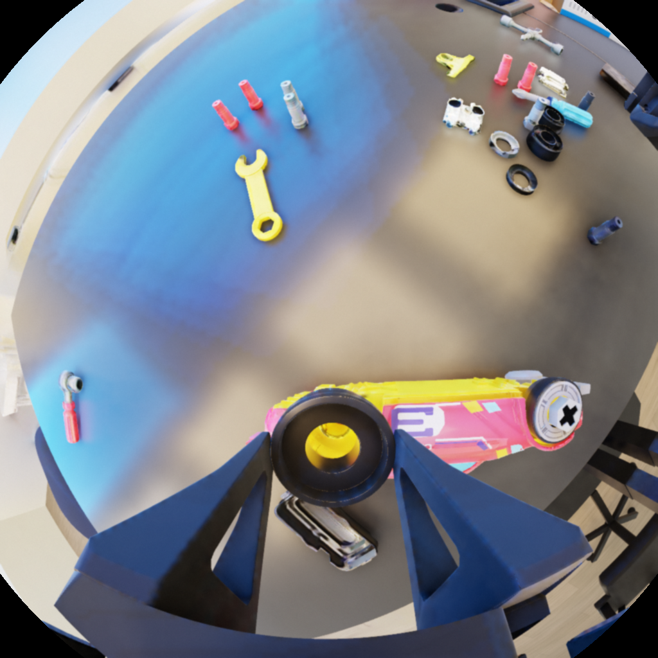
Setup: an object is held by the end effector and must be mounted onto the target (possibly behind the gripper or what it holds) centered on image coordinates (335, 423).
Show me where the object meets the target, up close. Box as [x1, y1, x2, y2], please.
[260, 380, 400, 520]
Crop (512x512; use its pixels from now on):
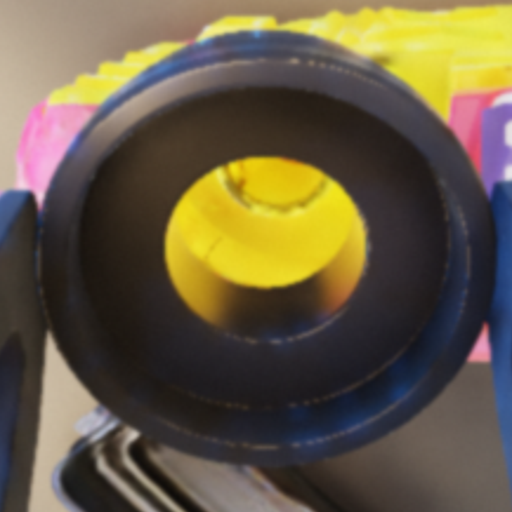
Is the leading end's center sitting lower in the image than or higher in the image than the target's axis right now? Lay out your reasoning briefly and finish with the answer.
Leading end at (264, 206), target at (275, 159)
Gap along the axis ≈ 40.5 mm
Pushed straight on, it lands at (313, 131)
Its miss has a component of 29.3 px up in the image
Scale that way ≈ 6.01 px/mm
Offset = 29.3 / 6.01 = 4.9 mm
So: Higher
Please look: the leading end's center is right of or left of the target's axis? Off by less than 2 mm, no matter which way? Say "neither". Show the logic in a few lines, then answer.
Leading end at (264, 206), target at (275, 159)
Gap along the axis ≈ 40.5 mm
Pushed straight on, it lands at (313, 131)
Its miss has a component of 37.9 px right
Scale that way ≈ 6.26 px/mm
Offset = 37.9 / 6.26 = 6.1 mm
So: Right
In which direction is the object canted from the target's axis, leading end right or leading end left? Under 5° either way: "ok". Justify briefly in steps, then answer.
Leading end at (264, 206)
20 mm back along its center line: (266, 267)
If it were straight, that would be at (227, 262)
The difference has a component of 37.5 px right
At about 9.7 px/mm, that's 37.5 / 9.7 = 3.9 mm
Its rear end leans asin(3.9 / 20) = 11° that way, so its leading end points left
So: Left
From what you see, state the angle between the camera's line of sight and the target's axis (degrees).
18
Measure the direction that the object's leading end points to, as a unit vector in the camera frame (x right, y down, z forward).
[0.01, 0.05, 1.00]
